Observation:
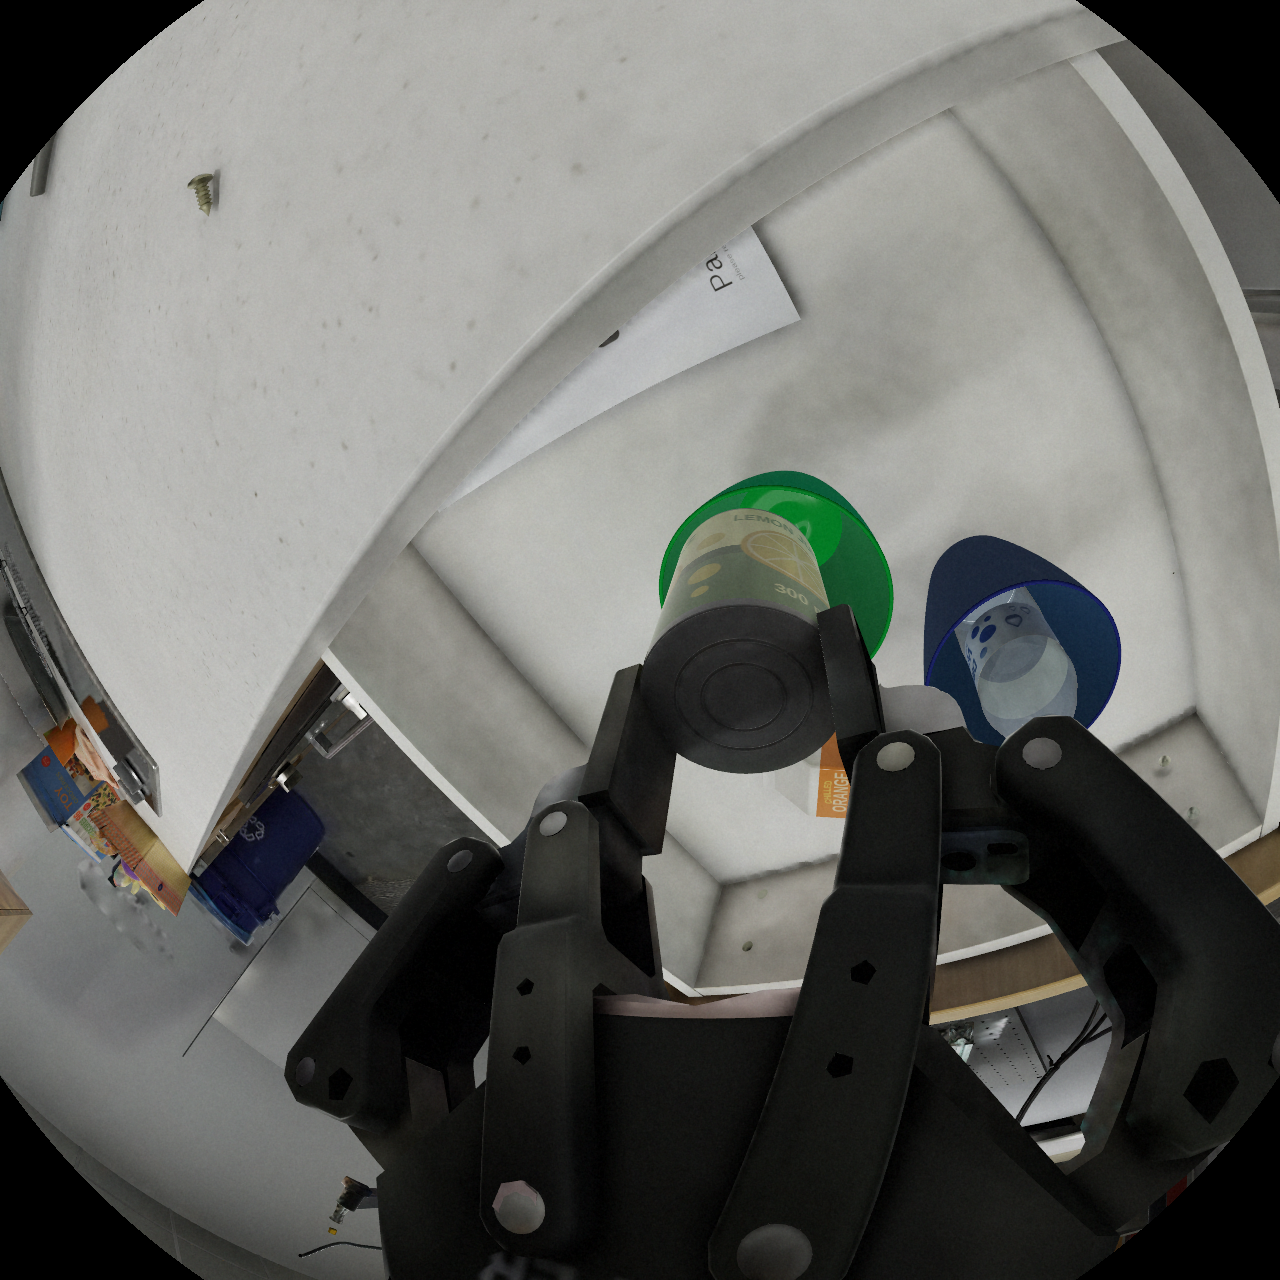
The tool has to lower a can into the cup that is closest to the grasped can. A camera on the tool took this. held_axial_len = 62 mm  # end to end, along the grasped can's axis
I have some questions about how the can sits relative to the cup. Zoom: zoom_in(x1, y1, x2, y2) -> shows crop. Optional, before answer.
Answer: zoom_in(470, 310, 970, 810)
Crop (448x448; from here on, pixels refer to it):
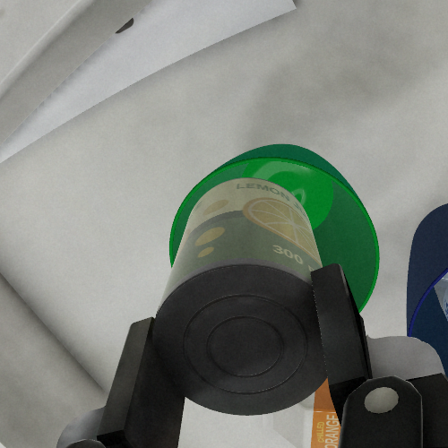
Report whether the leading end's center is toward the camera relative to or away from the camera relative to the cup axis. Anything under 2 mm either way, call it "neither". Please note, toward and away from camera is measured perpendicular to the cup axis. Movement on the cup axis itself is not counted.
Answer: Toward
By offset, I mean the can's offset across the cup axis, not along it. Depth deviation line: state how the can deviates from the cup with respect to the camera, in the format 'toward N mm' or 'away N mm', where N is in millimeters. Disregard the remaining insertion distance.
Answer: toward 11.0 mm
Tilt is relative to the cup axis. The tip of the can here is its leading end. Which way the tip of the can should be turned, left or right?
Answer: It should be turned to the right.
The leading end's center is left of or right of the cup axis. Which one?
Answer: Left
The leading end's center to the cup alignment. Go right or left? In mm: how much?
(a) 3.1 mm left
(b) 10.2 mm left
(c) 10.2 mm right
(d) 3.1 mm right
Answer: c
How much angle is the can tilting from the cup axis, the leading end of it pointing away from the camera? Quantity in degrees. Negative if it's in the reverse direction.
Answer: 1.5
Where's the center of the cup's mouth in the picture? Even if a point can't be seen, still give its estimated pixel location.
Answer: (272, 262)
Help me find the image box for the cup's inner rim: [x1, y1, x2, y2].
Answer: [172, 161, 375, 346]
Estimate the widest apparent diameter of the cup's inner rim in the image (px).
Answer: 205 px
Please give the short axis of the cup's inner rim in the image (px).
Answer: 183 px
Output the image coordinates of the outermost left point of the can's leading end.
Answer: (187, 224)
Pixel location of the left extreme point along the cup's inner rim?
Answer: (173, 236)
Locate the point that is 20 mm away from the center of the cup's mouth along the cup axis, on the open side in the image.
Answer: (266, 290)
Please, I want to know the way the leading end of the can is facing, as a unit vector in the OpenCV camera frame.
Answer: [0.19, -0.52, 0.84]
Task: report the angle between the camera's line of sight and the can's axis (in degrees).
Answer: 24.0°
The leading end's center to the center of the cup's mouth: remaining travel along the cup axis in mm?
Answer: 7.5 mm
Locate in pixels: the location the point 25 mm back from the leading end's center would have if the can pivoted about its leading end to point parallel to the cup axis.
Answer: (237, 271)
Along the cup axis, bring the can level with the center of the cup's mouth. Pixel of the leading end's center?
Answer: (251, 228)
